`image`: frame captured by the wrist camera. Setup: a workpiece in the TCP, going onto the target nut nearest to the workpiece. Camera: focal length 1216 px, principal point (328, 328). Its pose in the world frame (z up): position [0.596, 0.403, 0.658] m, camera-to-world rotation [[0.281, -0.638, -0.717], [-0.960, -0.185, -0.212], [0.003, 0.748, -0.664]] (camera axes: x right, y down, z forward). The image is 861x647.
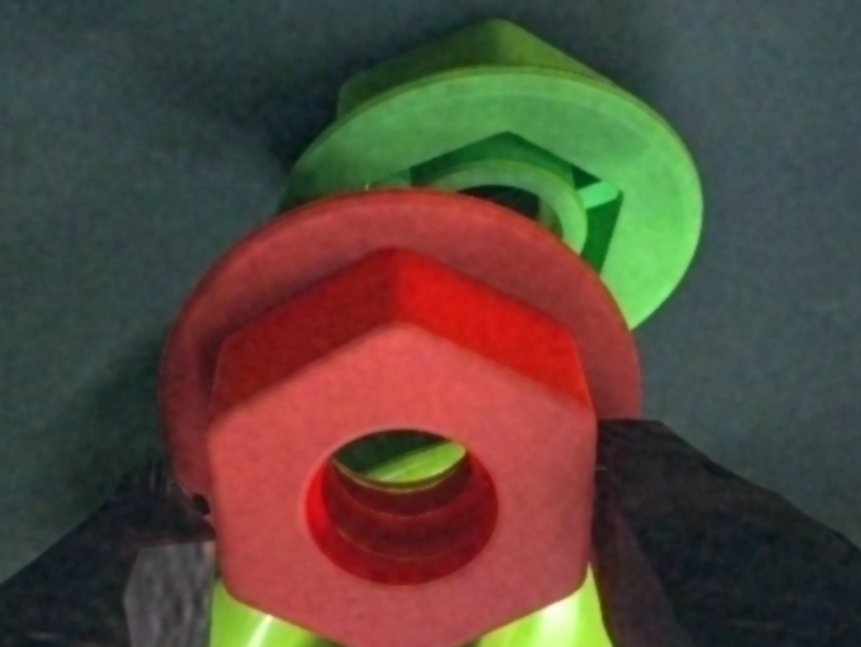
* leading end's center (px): (397, 402)
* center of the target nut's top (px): (486, 252)
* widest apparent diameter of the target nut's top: 432 px
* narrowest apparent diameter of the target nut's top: 304 px
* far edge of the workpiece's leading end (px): (419, 585)
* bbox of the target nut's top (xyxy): [274, 77, 705, 385]
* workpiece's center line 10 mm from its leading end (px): (400, 482)
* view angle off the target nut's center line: 45 degrees
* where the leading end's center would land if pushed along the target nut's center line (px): (389, 258)

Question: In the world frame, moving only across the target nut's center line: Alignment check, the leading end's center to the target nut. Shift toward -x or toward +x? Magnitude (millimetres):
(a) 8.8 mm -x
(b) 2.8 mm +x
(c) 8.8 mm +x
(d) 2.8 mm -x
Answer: b

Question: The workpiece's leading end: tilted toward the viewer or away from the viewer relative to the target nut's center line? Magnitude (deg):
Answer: 20 degrees away

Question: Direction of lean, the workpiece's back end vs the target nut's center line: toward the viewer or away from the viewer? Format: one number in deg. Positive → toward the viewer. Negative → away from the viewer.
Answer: 20

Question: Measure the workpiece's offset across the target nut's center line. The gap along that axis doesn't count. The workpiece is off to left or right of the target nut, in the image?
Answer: Left

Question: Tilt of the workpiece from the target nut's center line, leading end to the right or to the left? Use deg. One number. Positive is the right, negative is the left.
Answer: -1

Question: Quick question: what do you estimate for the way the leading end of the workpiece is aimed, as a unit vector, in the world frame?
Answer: [-0.32, -0.13, -0.94]

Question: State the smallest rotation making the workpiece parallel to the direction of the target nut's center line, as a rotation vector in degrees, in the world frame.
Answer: [7, -19, 0]

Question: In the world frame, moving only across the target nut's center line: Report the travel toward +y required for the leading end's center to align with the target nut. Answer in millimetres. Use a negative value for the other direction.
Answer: -7.3
